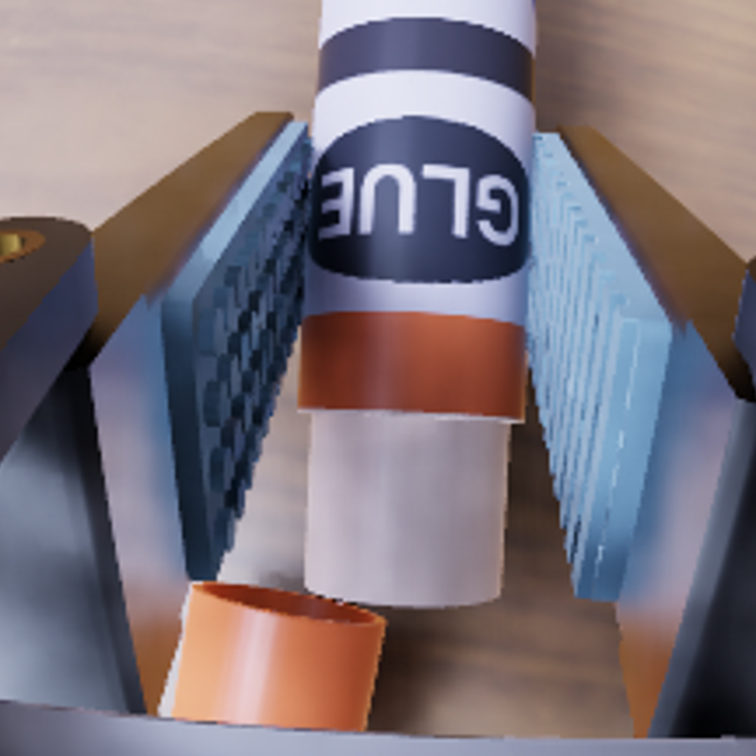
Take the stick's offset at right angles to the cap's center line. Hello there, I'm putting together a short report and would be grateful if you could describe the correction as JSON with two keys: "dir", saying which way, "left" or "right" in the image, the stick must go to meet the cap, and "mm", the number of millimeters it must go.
{"dir": "left", "mm": 13.5}
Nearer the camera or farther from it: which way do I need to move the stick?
Farther from it.
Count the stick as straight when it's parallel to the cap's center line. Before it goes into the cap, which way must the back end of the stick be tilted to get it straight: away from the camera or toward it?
The back end must be tilted 4° away from the camera.
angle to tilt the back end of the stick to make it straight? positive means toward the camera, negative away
-4°
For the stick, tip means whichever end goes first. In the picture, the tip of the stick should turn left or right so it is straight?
left
